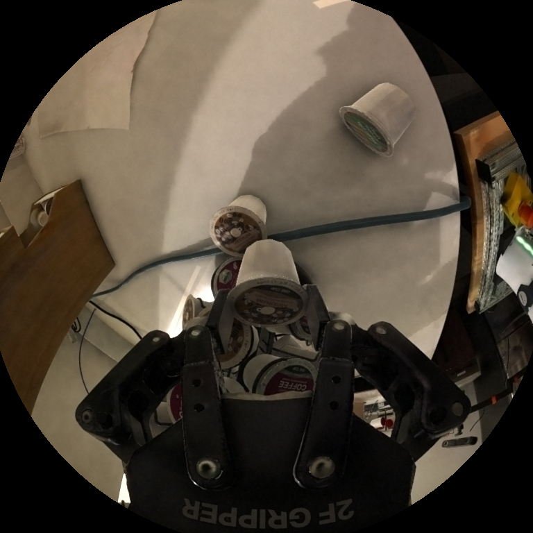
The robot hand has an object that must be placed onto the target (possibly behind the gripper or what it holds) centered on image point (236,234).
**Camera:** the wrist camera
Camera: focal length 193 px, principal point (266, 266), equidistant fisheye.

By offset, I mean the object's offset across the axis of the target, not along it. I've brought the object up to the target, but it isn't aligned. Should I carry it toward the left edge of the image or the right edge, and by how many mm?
The left edge, 30 mm

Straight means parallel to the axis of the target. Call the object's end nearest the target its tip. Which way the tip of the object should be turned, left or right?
It should be turned to the right.
